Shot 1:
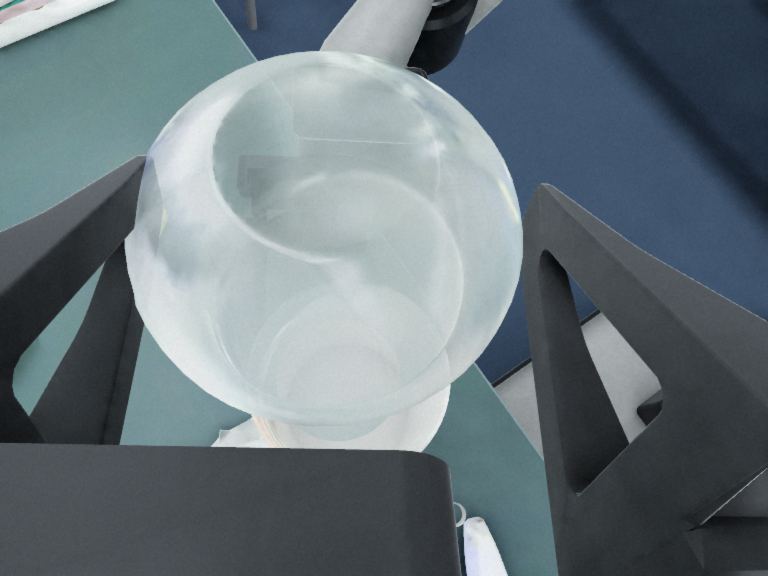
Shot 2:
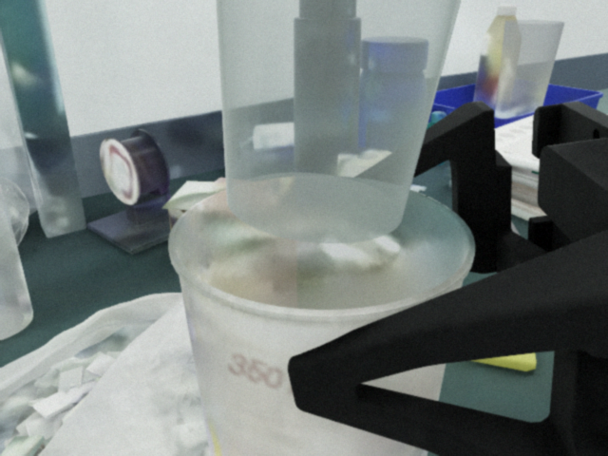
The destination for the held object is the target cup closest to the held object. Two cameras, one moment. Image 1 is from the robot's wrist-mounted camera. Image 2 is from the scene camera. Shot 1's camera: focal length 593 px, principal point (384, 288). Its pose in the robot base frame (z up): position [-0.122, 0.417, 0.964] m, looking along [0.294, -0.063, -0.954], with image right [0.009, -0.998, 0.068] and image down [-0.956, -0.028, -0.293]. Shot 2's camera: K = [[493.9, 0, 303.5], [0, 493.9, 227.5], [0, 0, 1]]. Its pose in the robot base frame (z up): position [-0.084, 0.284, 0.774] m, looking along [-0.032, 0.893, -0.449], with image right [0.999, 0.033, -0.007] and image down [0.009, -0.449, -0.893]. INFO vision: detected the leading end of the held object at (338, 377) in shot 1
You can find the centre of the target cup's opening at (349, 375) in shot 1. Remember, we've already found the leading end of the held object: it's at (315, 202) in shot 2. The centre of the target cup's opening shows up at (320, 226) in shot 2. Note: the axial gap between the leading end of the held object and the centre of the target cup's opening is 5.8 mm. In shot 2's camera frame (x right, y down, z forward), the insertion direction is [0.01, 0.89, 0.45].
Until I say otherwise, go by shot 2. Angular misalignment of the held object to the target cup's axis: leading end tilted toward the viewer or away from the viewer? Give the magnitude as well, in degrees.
Toward, 1°

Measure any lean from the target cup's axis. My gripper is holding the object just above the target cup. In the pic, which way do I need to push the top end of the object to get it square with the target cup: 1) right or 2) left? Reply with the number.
2

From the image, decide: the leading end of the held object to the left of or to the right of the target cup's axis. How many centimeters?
Left, 0.18 cm

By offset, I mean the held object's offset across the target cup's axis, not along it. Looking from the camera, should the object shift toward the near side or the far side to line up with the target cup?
Near side

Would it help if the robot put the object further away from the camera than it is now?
No
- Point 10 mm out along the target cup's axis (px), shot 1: (349, 372)
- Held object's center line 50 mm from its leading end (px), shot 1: (336, 342)
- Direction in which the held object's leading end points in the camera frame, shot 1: [-0.05, 0.38, 0.92]
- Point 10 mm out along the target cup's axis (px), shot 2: (321, 195)
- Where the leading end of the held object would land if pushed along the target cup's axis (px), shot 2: (314, 220)
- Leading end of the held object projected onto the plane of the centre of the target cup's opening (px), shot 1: (338, 379)

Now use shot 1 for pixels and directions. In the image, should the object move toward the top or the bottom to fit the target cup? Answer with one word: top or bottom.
top

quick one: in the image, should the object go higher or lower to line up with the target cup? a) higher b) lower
a
